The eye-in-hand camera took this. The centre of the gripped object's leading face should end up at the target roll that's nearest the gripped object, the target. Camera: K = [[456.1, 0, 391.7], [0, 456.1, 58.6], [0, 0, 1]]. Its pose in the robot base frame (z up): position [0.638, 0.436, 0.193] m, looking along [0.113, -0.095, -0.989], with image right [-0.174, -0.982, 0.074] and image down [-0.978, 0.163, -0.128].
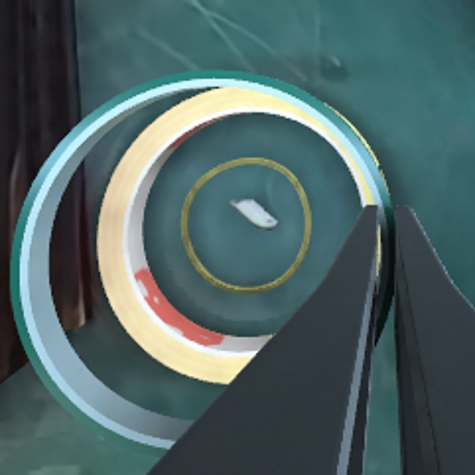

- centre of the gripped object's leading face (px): (218, 248)
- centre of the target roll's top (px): (248, 228)
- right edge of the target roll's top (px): (393, 225)
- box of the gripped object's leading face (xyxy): [32, 71, 395, 438]
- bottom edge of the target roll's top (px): (241, 386)
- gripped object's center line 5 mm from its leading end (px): (211, 256)
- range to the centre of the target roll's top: 16.7 cm
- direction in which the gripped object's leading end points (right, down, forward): [-0.07, 0.08, 0.99]
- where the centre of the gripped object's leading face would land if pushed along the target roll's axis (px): (259, 210)
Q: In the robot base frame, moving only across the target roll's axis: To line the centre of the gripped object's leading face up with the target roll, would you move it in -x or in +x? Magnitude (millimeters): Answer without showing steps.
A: 5 mm -x
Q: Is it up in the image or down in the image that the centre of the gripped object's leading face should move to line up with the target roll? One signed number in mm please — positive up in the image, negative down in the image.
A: -6
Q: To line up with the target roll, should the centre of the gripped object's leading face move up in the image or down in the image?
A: down
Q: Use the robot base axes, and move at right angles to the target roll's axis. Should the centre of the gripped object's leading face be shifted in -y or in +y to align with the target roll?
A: +y
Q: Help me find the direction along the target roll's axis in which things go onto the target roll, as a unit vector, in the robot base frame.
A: [0.00, 0.00, -1.00]
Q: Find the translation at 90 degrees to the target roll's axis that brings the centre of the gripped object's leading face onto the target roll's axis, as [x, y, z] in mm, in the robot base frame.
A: [-4.9, 4.3, 0.0]
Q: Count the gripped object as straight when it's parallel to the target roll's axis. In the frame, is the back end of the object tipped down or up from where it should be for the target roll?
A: down
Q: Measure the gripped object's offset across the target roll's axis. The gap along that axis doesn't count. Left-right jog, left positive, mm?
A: 3 mm
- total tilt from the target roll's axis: 2.6 deg
